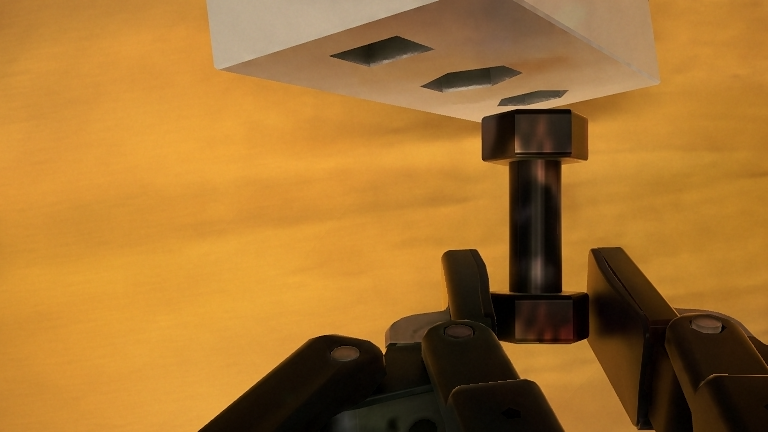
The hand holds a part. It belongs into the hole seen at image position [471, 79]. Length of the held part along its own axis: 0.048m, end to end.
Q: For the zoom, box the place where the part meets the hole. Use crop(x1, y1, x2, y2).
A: crop(260, 0, 690, 430)
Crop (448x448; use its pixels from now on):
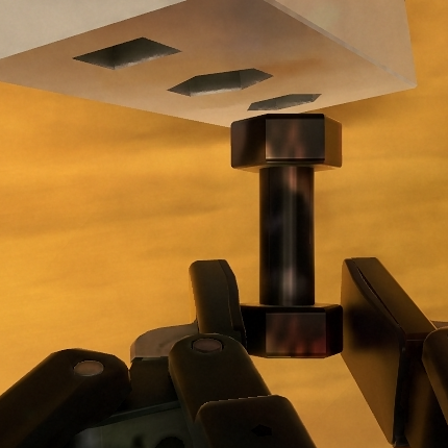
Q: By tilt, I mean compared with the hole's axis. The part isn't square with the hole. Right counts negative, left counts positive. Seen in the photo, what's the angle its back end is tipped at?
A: 8°
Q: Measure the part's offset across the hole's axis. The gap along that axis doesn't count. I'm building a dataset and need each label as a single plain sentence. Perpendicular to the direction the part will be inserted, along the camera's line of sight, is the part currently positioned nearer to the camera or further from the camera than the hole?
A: It is positioned nearer to the camera.
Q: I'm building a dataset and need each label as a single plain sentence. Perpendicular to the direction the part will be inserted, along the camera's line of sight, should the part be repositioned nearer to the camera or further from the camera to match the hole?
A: It should be repositioned further from the camera.
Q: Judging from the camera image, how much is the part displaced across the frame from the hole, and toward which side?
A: 13 mm toward the right
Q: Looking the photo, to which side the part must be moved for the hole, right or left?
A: Left
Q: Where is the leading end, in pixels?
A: (286, 118)
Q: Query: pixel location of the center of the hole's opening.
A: (220, 83)
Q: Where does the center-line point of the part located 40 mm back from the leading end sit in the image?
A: (286, 312)
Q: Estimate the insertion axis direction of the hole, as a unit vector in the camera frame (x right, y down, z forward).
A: [-0.13, -0.99, 0.05]
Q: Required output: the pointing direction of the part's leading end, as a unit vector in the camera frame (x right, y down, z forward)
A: [0.00, -1.00, 0.03]
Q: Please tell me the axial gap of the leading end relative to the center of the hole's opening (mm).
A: 11 mm
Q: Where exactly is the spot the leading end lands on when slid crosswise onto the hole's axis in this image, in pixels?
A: (226, 131)
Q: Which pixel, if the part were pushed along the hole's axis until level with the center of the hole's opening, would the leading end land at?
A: (279, 67)
